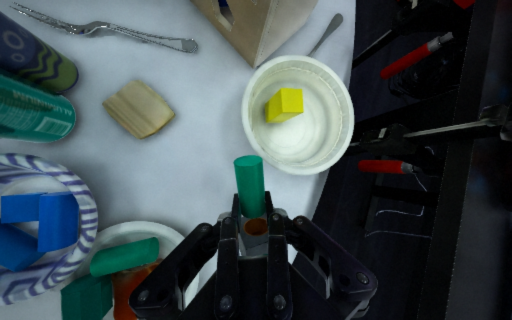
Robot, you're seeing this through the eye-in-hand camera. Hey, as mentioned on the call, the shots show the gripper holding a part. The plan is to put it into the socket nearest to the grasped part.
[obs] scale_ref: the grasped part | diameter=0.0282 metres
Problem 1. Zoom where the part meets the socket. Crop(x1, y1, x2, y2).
crop(210, 130, 340, 260)
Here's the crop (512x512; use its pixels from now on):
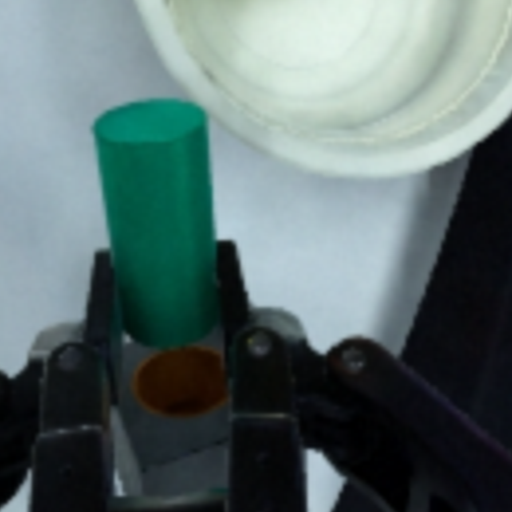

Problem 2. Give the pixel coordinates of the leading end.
[170, 313]

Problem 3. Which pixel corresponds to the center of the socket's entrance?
[184, 378]

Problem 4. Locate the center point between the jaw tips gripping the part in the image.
[166, 268]

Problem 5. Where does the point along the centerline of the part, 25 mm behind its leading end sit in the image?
[162, 238]

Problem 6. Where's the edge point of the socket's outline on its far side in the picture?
[181, 348]

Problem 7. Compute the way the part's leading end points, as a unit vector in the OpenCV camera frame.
[0.08, 0.92, 0.37]

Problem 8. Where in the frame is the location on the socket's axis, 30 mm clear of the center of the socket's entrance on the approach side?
[176, 288]

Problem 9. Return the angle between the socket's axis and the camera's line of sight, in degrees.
51.7

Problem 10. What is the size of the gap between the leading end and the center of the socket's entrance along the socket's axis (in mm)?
24

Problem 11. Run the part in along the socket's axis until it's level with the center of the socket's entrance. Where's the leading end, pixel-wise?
[177, 385]

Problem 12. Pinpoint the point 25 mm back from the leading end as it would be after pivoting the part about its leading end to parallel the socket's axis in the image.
[163, 232]

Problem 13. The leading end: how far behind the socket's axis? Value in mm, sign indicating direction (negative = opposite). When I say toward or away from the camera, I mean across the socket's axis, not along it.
-3

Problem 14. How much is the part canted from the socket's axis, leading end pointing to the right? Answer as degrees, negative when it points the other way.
0.7

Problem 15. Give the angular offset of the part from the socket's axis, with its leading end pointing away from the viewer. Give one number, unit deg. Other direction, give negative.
7.1

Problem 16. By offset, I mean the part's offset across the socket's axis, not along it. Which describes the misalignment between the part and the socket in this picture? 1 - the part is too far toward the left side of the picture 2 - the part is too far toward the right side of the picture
1

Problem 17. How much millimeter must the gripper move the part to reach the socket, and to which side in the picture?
2 mm to the right
